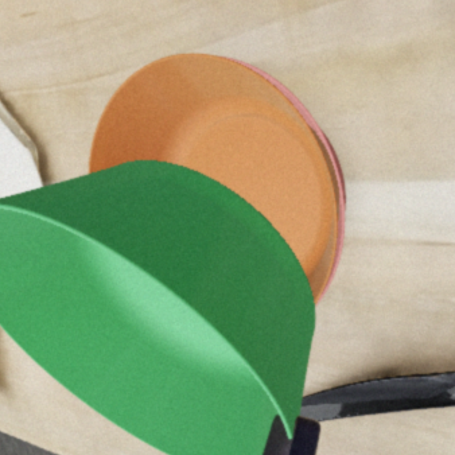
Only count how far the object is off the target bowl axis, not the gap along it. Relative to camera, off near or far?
Near

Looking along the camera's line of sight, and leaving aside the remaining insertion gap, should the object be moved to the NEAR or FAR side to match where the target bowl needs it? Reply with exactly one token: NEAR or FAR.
FAR

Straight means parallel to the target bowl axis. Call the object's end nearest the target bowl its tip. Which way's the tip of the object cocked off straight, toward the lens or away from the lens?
Toward

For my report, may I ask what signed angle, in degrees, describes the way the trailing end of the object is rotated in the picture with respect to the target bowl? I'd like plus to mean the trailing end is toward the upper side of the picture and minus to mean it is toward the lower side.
-16°

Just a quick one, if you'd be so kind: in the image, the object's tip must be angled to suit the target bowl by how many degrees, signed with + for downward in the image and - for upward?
+16°

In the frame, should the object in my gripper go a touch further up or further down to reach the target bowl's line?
up

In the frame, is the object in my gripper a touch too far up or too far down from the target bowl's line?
down

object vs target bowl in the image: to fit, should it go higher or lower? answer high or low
high
